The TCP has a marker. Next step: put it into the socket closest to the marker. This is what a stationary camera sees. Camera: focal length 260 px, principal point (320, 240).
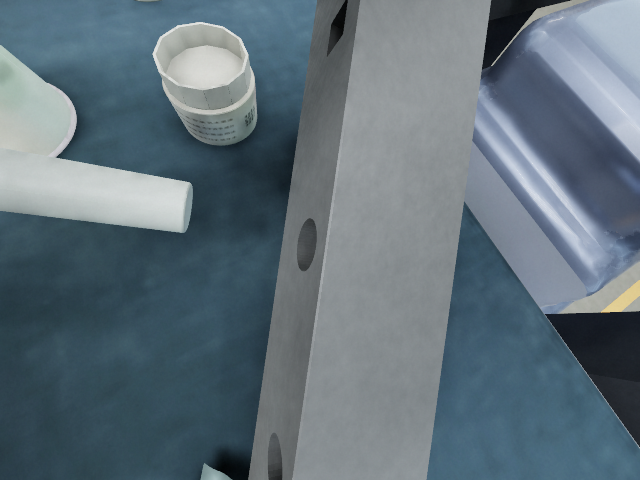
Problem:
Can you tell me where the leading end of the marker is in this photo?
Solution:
(188, 208)
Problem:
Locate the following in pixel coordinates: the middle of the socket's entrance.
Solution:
(305, 244)
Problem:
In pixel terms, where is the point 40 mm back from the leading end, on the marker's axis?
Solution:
(8, 180)
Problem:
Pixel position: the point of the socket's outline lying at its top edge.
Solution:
(309, 218)
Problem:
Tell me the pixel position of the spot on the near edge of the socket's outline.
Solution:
(316, 247)
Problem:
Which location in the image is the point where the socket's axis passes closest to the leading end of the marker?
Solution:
(182, 227)
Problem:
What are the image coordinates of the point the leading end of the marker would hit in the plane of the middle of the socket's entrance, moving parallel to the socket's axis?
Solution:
(297, 226)
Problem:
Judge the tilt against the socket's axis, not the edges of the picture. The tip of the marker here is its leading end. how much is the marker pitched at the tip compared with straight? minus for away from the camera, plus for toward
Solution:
+2.6°
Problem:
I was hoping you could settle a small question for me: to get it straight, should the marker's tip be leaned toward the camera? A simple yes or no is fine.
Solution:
No
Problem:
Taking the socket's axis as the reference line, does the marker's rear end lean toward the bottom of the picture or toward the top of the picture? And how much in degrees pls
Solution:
Down, 0.7 degrees
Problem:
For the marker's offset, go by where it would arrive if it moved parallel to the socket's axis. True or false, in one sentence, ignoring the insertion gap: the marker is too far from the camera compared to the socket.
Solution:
True, it is too far from the camera.
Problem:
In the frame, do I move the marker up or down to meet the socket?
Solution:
down
